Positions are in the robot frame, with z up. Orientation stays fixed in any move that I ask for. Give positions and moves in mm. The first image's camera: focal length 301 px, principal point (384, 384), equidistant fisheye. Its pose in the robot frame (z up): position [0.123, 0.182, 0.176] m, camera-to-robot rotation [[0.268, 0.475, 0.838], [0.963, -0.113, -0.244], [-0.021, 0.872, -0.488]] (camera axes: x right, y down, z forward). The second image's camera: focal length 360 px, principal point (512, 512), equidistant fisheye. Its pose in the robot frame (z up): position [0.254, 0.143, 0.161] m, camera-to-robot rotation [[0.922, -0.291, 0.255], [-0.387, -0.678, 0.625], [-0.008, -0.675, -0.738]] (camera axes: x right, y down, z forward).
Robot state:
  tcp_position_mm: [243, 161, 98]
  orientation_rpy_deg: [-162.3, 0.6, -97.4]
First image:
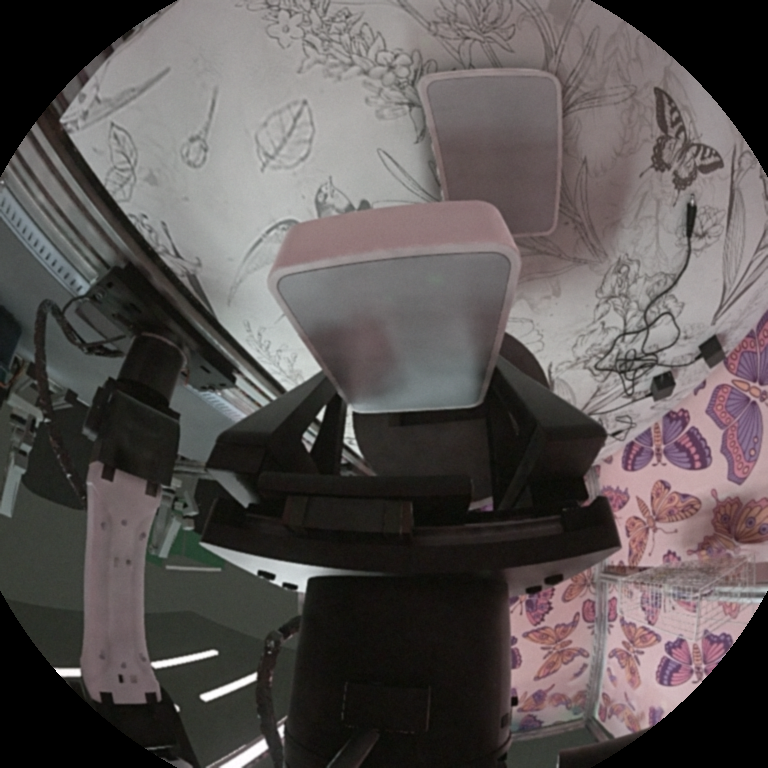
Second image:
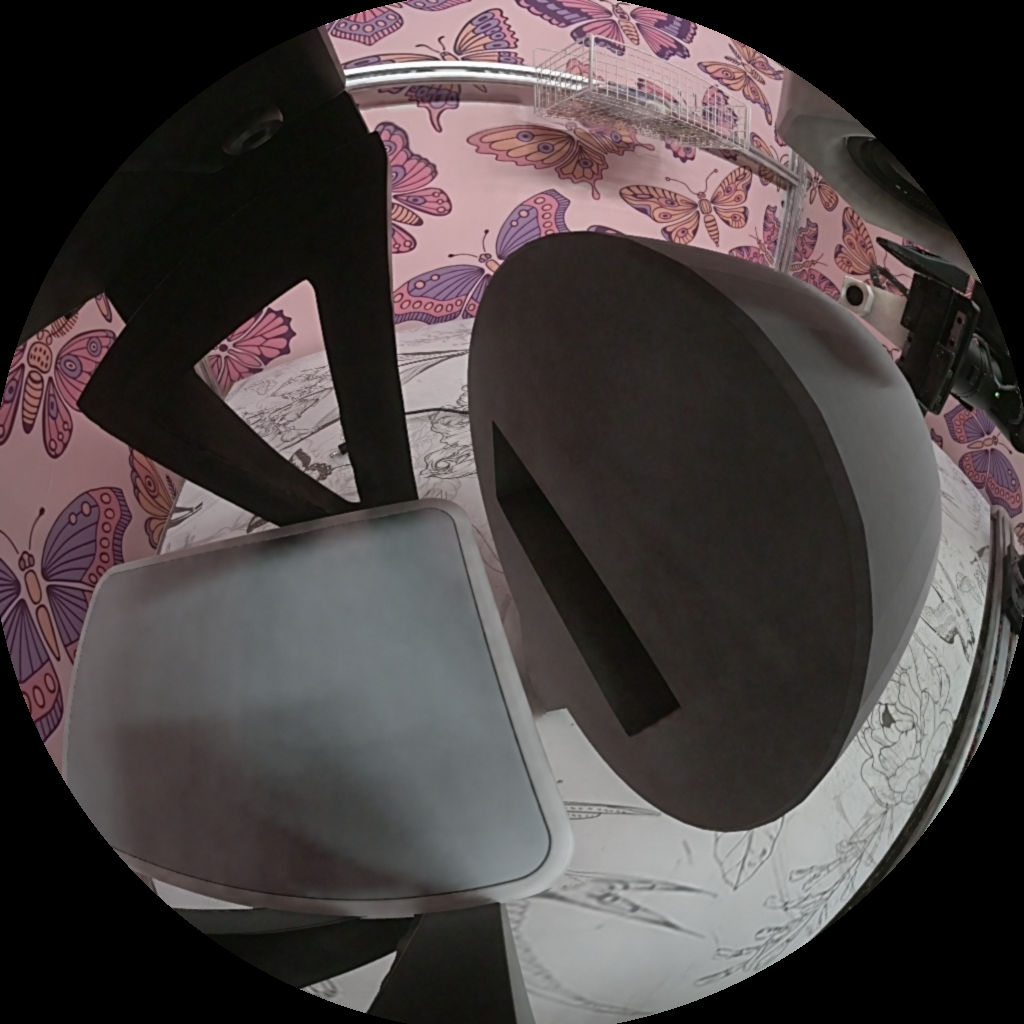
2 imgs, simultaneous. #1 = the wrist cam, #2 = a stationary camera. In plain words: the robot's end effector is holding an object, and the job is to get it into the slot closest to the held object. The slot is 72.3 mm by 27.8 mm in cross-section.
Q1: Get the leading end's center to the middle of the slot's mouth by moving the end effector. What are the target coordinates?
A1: [261, 178, 96]
